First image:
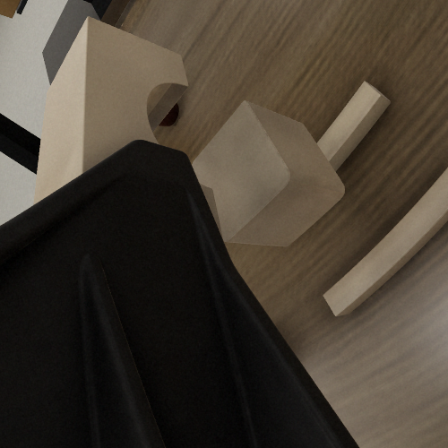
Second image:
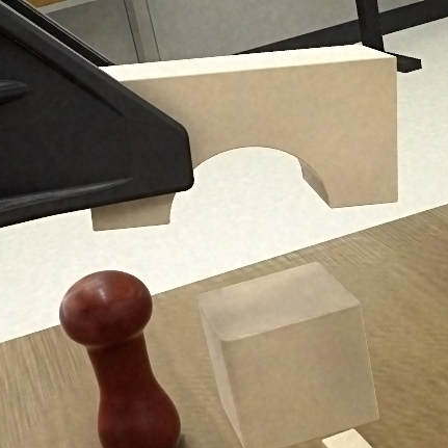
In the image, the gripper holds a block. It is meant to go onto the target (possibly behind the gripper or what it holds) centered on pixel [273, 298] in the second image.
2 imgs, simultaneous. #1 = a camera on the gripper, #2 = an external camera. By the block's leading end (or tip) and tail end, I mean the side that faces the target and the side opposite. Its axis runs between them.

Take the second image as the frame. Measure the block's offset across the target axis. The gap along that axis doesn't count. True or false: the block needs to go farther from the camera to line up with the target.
False

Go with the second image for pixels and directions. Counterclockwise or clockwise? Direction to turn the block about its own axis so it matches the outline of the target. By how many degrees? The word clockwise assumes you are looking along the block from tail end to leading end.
6° counterclockwise

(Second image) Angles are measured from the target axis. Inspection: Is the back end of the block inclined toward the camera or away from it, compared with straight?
The back end is inclined 4° away from the camera.

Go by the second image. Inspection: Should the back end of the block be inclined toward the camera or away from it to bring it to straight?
The back end should be inclined 4° toward the camera.

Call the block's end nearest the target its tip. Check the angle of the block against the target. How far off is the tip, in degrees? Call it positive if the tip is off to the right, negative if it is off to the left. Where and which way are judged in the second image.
-8°

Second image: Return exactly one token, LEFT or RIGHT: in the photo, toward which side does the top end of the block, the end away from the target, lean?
RIGHT
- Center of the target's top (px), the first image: [235, 170]
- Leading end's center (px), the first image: [167, 171]
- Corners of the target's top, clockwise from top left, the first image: [244, 98], [293, 178], [223, 244], [188, 163]
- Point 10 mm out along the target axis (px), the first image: [209, 163]
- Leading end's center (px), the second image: [237, 200]
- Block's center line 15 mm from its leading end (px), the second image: [233, 130]
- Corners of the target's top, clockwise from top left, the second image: [194, 294], [319, 259], [361, 302], [220, 342]
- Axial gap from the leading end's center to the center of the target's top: 22.8 mm
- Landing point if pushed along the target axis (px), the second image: [258, 296]
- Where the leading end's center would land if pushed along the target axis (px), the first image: [231, 184]
